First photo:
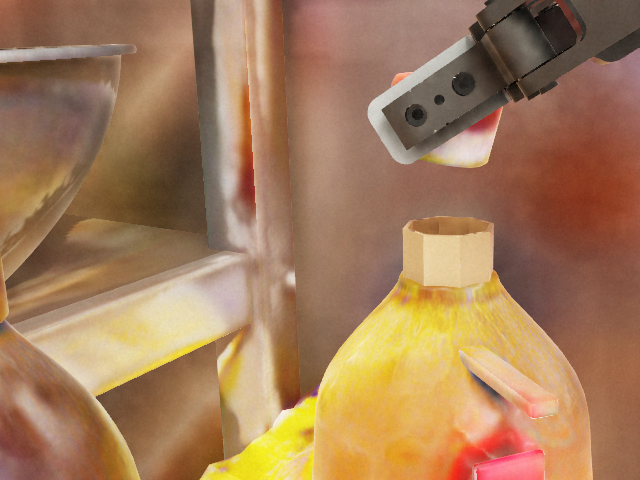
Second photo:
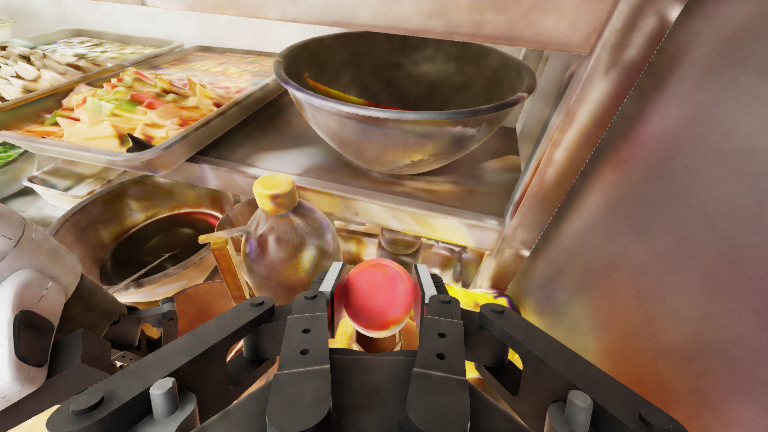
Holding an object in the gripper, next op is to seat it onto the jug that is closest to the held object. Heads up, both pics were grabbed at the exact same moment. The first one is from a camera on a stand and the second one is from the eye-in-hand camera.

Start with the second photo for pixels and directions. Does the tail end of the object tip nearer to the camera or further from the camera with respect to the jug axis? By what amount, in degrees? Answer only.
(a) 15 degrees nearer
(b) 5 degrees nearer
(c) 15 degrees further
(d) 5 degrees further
a
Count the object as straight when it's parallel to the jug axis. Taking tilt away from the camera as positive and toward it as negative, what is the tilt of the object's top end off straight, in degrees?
-15°
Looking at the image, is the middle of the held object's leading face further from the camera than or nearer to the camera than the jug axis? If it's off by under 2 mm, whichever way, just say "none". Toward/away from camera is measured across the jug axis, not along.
Further
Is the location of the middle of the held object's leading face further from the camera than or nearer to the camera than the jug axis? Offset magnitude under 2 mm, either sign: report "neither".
Further
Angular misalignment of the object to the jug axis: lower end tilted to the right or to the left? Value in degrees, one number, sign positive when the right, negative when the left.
0
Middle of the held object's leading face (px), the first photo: x=432, y=151
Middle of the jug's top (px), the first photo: x=448, y=225
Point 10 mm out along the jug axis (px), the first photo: x=448, y=195
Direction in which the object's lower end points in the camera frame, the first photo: [-0.20, 0.92, 0.34]
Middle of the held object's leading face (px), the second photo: x=378, y=302
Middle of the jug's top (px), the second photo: x=377, y=331
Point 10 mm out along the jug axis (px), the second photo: x=377, y=324
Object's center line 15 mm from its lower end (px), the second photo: x=378, y=294
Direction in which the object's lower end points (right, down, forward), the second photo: [-0.02, 0.51, 0.86]
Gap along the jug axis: 24.5 mm
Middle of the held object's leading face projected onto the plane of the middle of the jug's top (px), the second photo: x=377, y=323
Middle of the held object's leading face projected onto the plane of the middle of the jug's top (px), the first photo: x=432, y=224
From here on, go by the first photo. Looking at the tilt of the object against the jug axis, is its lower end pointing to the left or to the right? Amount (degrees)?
14 degrees left
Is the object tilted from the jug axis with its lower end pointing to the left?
Yes
